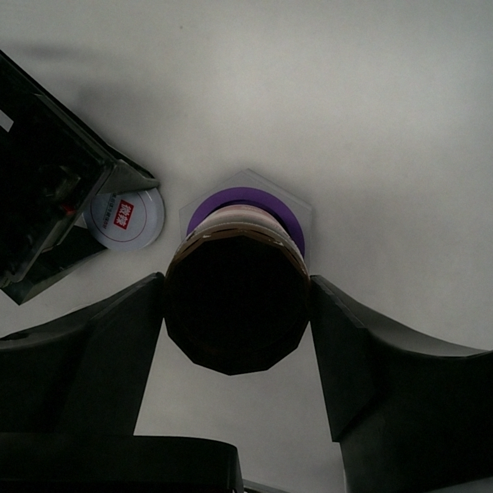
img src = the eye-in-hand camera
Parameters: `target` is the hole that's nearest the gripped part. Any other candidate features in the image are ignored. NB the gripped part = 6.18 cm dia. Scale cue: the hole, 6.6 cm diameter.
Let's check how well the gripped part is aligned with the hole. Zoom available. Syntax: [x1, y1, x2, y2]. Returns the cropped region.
[80, 170, 310, 400]
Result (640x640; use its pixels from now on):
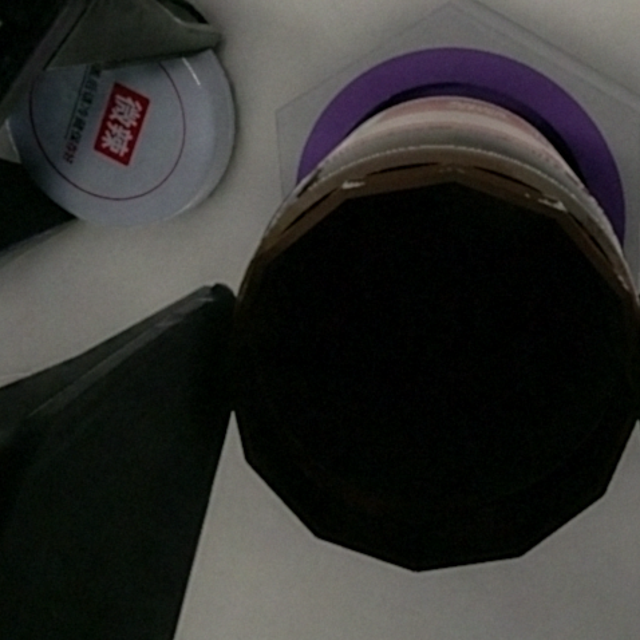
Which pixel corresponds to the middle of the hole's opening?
(454, 217)
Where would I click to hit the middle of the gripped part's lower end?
(446, 230)
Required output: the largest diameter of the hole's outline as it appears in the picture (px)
271
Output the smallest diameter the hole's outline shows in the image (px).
253
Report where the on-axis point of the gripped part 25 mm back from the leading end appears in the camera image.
(444, 254)
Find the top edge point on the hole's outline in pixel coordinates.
(454, 82)
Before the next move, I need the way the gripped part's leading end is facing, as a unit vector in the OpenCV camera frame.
[0.00, -0.19, 0.98]
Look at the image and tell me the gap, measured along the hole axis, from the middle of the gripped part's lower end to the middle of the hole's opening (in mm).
11.8
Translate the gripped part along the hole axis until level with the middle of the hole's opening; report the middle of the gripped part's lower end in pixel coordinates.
(456, 215)
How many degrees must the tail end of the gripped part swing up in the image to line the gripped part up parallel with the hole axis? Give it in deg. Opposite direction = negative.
-6
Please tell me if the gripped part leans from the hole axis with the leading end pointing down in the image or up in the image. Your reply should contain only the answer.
down
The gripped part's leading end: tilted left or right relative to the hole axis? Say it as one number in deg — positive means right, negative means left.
-11
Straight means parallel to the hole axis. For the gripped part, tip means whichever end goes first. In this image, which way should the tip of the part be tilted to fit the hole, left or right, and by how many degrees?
Right, 11 degrees
